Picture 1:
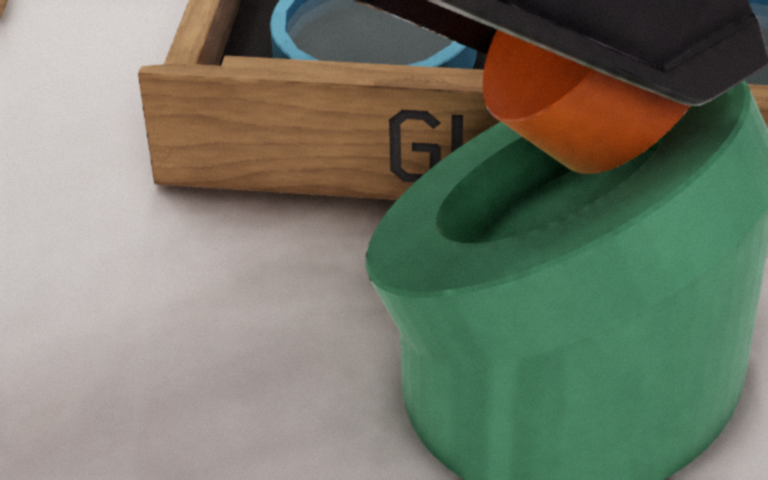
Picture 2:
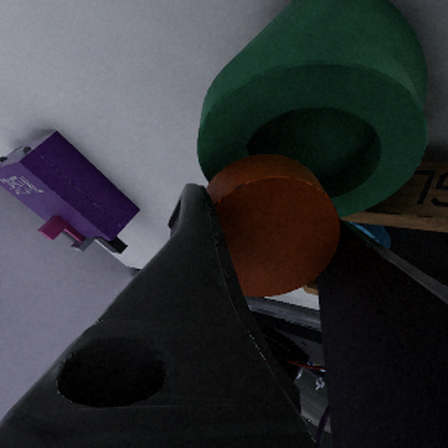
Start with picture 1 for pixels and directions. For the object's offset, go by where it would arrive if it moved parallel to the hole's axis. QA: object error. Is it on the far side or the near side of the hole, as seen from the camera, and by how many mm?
Near side, 1 mm
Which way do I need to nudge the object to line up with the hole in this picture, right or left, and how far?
Left, 19 mm
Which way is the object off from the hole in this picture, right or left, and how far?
Right, 19 mm
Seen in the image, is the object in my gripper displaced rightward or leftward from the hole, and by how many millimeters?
Rightward, 19 mm
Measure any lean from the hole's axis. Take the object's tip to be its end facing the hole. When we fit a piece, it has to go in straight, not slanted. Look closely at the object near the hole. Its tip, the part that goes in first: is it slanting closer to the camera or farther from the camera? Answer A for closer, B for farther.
B
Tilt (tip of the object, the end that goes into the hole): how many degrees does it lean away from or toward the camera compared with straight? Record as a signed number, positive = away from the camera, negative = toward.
12°
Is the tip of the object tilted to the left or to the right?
The tip is tilted to the right.
